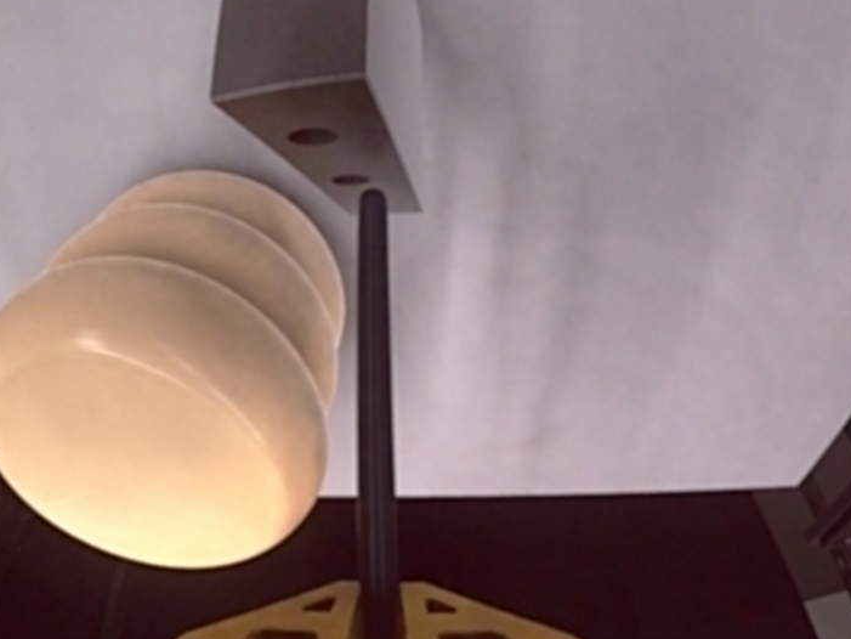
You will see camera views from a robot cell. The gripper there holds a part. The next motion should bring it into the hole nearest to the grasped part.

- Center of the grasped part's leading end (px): (372, 188)
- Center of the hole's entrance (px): (350, 180)
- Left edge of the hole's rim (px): (331, 180)
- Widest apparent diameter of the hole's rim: 39 px
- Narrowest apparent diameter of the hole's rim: 10 px
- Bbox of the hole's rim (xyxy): [331, 174, 369, 185]
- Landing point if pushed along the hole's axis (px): (372, 168)
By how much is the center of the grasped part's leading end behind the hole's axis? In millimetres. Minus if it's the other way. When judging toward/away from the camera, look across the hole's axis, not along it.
-6.5
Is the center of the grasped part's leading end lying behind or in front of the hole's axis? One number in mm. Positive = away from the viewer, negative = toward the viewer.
-6.5
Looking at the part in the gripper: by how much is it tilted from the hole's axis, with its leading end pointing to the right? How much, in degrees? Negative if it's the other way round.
0
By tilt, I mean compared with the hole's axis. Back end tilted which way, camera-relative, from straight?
Away from the camera.
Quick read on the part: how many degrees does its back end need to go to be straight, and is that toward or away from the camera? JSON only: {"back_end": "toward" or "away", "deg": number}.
{"back_end": "toward", "deg": 3}
